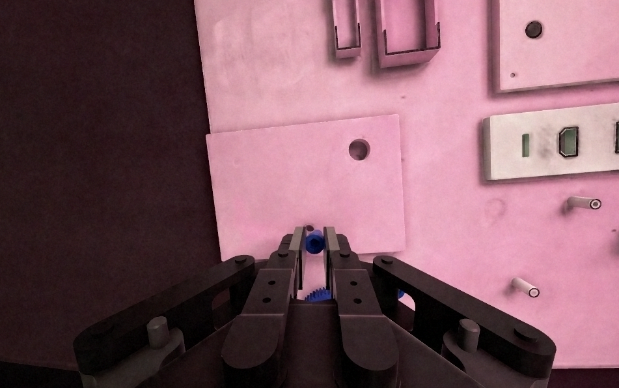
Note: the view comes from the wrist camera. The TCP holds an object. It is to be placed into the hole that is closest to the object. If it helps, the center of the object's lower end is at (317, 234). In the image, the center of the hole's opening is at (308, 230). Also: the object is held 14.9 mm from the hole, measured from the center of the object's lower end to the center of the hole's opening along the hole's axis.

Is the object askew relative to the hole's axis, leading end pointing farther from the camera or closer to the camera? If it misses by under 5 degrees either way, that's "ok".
ok

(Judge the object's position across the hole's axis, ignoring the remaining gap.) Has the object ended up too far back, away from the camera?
No

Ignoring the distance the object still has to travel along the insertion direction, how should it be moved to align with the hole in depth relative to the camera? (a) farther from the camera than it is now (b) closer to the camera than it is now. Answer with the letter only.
a

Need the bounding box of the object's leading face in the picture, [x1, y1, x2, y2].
[312, 229, 322, 240]

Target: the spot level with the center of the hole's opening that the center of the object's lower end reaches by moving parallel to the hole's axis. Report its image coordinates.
(318, 229)

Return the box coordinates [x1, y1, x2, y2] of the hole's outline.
[303, 225, 314, 235]

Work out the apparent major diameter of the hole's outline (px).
11

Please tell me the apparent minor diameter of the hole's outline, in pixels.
10

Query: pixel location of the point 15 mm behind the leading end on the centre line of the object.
(315, 239)
